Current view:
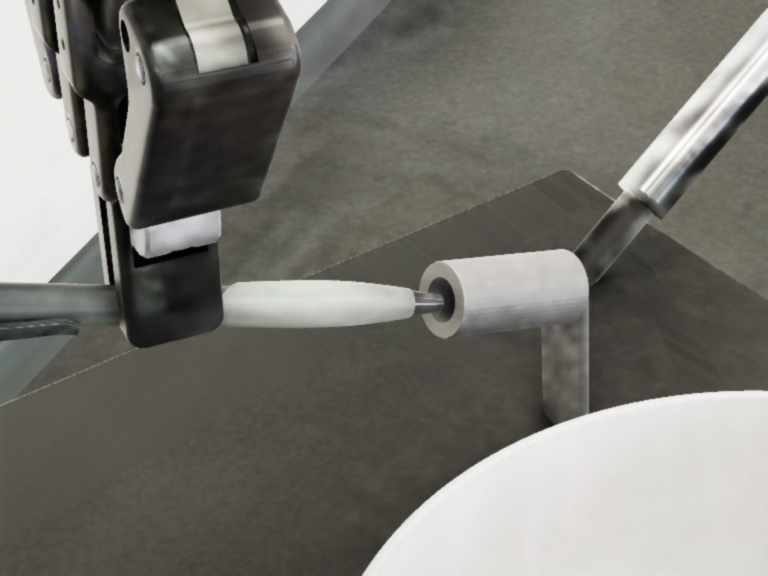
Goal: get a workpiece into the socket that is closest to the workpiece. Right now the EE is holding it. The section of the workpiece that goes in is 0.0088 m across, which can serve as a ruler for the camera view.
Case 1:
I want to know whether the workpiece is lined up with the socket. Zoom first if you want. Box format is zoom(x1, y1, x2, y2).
zoom(320, 200, 490, 370)
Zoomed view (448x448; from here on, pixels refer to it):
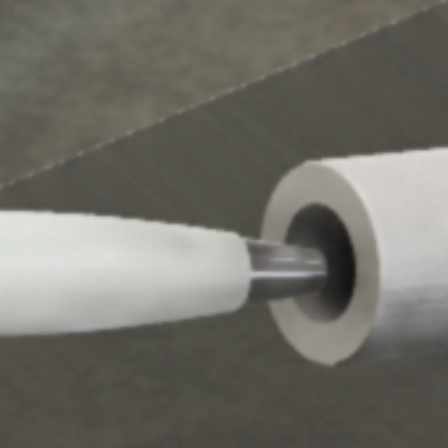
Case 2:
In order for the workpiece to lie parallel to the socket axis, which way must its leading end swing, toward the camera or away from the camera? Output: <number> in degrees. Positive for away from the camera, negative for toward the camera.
9
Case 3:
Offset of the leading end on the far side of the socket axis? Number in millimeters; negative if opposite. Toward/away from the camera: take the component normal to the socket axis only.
-1.4
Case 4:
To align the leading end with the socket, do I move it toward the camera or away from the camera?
Away
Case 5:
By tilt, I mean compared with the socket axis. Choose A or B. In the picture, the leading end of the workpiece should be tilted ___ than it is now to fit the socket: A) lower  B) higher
B
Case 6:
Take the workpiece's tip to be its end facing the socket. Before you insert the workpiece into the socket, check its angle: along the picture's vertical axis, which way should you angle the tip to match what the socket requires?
Up
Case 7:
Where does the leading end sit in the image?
[317, 271]
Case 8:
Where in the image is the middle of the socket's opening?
[319, 263]
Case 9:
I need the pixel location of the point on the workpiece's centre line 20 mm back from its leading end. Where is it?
[114, 273]
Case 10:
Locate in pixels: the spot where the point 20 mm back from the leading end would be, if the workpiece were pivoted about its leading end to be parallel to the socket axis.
[133, 291]
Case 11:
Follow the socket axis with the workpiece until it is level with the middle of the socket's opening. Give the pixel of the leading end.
[329, 270]
